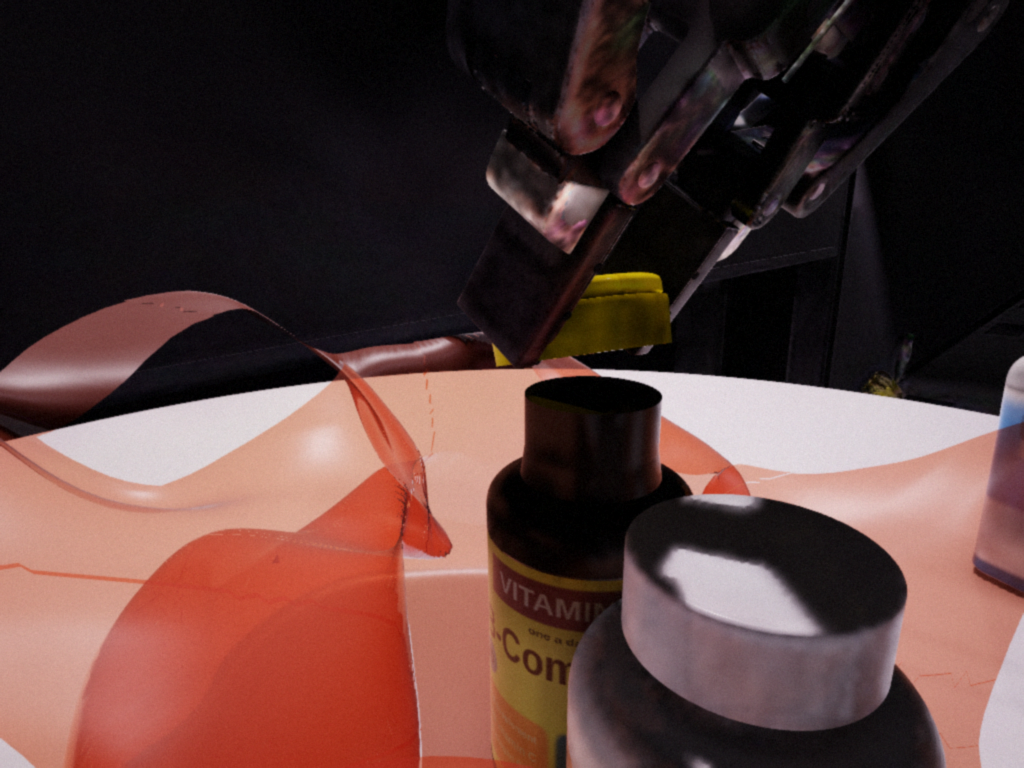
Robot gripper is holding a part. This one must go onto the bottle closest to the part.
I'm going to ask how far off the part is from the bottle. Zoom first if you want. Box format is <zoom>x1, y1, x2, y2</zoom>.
<zoom>440, 190, 750, 500</zoom>
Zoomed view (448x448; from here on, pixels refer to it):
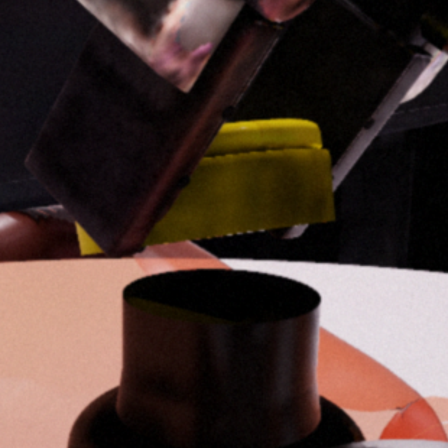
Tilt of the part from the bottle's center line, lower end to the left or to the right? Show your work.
Lower end at [206, 238]
10 mm back along its center line: [197, 174]
If it were straight, that would be at [207, 174]
The difference has a component of 10.1 px to the left
At about 6.47 px/mm, that's 10.1 / 6.47 = 1.6 mm
Its rear end leans asin(1.6 / 10) = 9° that way, so its lower end points to the right
Final answer: Right
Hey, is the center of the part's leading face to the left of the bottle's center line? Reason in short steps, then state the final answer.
Lower end at [206, 238], bottle at [219, 293]
Gap along the axis ≈ 8.9 mm
Pushed straight on, it lands at [205, 292]
Its miss has a component of 15.0 px to the left
Scale that way ≈ 6.32 px/mm
Offset = 15.0 / 6.32 = 2.4 mm
Final answer: Yes
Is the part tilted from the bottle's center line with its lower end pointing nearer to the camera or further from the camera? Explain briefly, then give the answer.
If it were straight, the part would be seen about 77° from end-on
It's seen about 90° from end-on
Its rear end leans 90 - 77 = 13° further from the camera, so its lower end points nearer to the camera
Final answer: Nearer
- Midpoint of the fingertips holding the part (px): [172, 209]
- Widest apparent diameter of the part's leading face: 257 px
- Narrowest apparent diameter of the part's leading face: 3 px
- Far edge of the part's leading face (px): [211, 237]
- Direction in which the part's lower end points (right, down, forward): [0.14, 0.99, 0.03]
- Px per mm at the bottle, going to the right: 6.3
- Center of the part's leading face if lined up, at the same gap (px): [221, 239]
